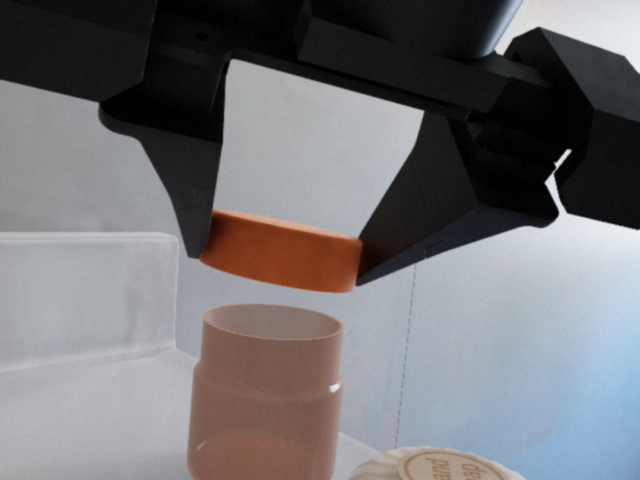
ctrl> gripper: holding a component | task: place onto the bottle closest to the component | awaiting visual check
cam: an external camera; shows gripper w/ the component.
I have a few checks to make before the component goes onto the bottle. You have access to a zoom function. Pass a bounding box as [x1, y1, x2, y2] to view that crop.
[120, 170, 410, 460]
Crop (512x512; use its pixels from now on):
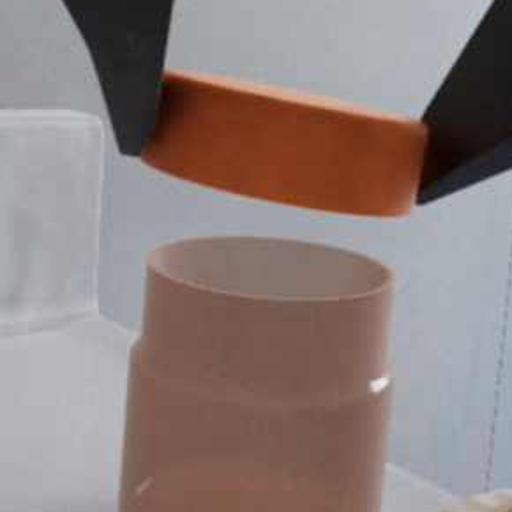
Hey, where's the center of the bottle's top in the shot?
(272, 264)
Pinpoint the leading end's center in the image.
(277, 182)
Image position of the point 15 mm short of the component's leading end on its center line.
(292, 110)
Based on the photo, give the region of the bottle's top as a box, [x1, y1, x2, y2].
[147, 235, 394, 300]
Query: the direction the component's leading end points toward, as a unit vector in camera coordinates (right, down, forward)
[-0.20, 0.98, 0.06]
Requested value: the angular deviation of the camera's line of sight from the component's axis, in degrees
83°
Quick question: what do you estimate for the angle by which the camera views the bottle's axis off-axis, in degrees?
76°
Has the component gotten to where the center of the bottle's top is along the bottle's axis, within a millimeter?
no
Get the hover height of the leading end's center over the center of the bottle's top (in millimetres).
15.1 mm
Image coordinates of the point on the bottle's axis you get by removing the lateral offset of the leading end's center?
(279, 189)
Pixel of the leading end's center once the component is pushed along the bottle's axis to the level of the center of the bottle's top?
(270, 255)
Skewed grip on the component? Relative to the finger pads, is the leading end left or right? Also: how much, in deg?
0°
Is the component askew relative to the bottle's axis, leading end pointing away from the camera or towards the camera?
towards
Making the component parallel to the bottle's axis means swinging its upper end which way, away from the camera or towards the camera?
towards
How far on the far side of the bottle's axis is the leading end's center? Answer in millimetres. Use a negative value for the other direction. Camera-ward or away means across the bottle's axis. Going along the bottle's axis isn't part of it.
+7.3
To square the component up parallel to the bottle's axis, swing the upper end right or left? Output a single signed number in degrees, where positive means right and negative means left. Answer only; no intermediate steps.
-6
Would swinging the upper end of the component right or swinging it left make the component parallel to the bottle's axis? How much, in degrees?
left, 6°
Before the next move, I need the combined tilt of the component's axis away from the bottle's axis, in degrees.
7°
